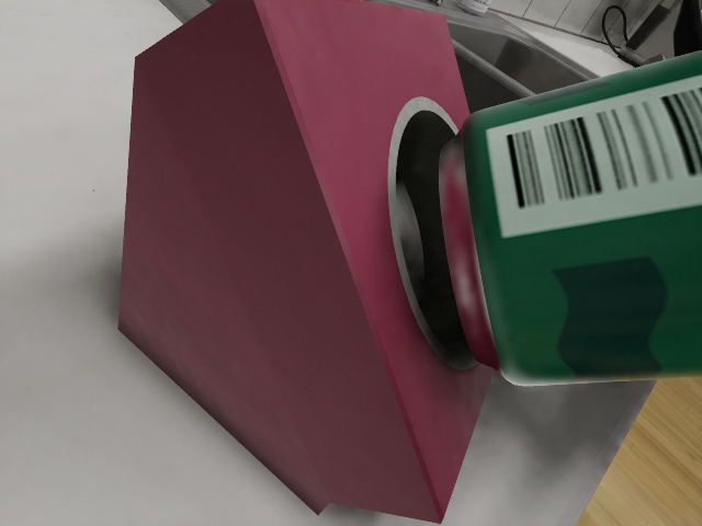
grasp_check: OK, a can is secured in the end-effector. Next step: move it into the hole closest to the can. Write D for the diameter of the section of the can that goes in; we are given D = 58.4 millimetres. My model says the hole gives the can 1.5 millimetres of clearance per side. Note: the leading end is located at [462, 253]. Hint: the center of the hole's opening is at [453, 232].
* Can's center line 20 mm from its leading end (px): [559, 238]
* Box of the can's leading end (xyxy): [436, 144, 482, 365]
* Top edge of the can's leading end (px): [444, 145]
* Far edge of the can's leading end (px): [473, 249]
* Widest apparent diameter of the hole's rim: 249 px
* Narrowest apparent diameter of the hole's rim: 87 px
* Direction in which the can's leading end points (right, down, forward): [-0.92, 0.16, 0.36]
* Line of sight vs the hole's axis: 70.6°
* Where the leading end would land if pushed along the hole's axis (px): [440, 257]
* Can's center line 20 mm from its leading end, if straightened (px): [559, 239]
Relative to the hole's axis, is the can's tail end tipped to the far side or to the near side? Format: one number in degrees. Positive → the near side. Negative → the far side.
-12.0
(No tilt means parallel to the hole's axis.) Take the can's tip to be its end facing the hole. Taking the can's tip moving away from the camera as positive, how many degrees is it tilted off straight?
-12.0°
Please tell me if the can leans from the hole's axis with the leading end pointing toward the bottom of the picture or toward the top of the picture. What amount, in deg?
0.2° down
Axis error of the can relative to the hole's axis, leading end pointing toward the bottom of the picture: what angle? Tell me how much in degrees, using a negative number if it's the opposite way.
+0.2
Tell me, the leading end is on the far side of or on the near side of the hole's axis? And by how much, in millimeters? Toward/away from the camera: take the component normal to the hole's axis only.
11.7 mm to the near side
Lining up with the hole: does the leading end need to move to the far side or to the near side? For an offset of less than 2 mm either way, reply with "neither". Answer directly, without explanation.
Far side
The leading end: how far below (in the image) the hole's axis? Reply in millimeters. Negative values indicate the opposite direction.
+5.3
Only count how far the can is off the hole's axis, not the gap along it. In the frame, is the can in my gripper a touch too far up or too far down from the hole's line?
down
